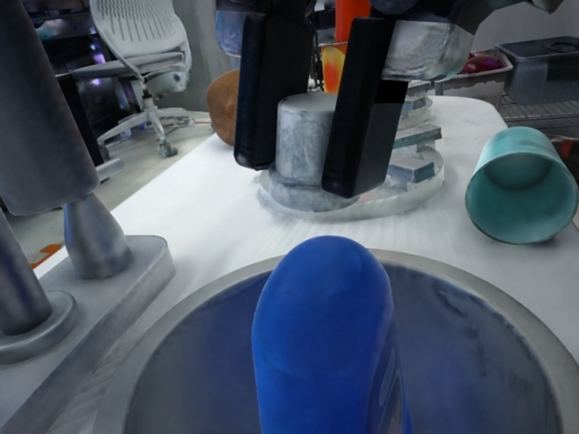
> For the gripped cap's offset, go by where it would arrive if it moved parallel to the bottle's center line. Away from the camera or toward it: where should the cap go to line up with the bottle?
Away from it
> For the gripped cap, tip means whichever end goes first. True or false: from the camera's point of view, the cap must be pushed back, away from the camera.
True
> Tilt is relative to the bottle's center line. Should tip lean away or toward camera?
toward
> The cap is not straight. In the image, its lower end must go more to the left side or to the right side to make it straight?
right
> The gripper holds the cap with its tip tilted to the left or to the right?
The tip is tilted to the left.
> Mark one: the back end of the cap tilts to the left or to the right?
right
